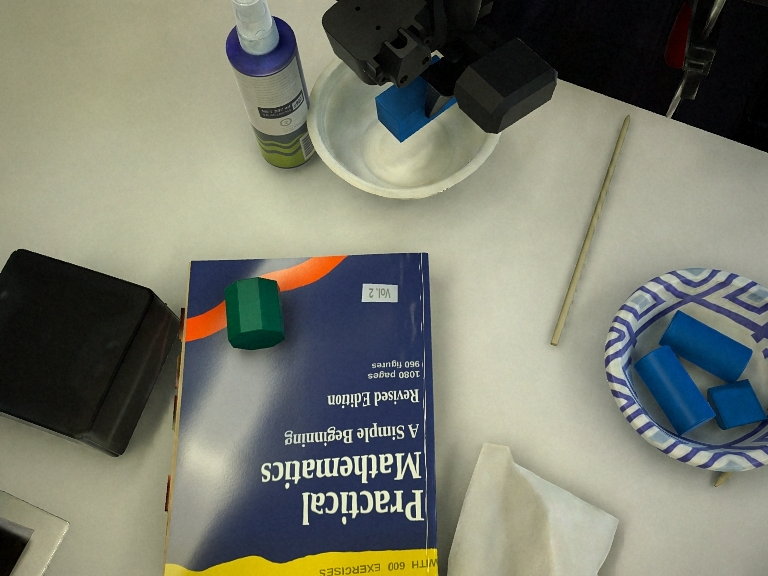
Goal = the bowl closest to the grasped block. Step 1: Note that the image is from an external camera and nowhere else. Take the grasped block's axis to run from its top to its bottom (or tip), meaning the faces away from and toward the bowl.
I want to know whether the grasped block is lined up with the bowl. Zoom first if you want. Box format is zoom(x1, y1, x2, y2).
zoom(270, 0, 680, 410)
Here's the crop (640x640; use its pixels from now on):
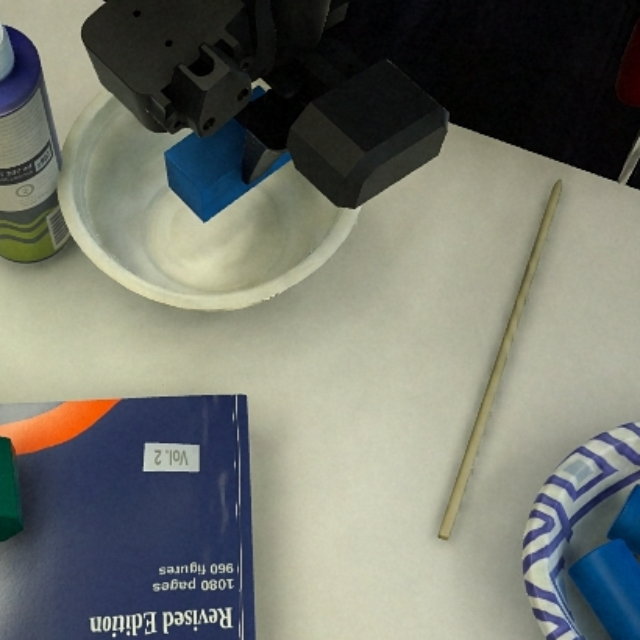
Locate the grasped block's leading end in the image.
[232, 171]
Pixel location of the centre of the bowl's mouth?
[210, 172]
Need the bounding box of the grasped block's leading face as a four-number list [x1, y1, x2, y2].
[168, 120, 296, 224]
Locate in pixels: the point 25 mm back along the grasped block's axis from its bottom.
[230, 142]
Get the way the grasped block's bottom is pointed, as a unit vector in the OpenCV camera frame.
[0.07, 0.37, 0.92]
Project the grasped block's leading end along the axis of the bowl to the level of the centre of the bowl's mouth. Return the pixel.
[232, 174]
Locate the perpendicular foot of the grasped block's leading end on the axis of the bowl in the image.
[210, 169]
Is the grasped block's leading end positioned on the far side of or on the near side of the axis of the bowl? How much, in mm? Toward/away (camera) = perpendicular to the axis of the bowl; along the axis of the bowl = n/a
near side, 1.7 mm
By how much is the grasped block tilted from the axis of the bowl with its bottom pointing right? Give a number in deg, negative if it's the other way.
0.9
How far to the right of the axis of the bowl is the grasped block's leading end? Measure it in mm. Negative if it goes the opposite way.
11.2
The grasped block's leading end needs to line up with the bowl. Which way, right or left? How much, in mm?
left, 11.2 mm
